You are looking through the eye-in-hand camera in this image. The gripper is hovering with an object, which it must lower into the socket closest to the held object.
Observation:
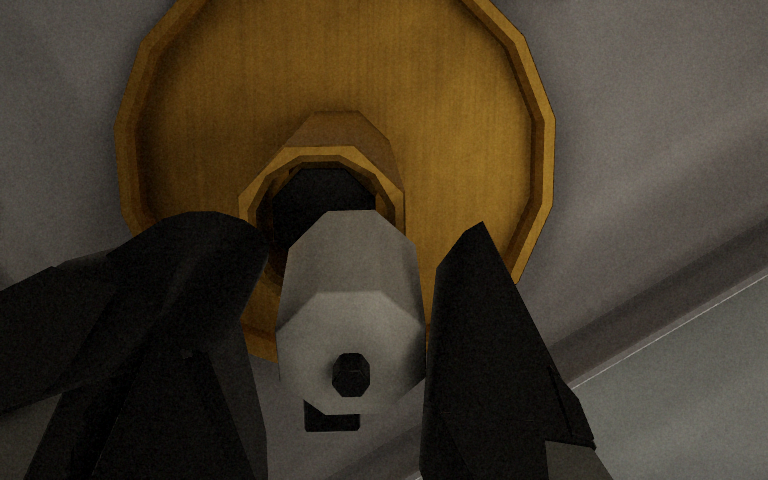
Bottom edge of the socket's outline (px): (323, 296)
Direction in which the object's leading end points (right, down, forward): [-0.02, -0.46, 0.89]

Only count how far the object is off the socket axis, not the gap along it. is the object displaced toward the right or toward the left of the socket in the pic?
toward the right
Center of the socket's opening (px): (322, 228)
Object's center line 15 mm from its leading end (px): (352, 320)

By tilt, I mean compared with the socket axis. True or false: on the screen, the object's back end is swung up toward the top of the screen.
False

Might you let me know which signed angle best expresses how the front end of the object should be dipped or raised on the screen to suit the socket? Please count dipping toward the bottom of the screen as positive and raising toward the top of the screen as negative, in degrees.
+14°
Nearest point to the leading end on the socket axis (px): (319, 236)
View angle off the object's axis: 28 deg
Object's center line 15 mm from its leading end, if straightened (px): (351, 290)

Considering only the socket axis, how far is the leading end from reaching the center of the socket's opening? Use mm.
Can't tell exactly from nearly end-on: probably 2 to 14 mm. A side view would help.
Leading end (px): (353, 258)

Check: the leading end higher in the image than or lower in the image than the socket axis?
Lower
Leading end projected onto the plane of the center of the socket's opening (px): (354, 248)
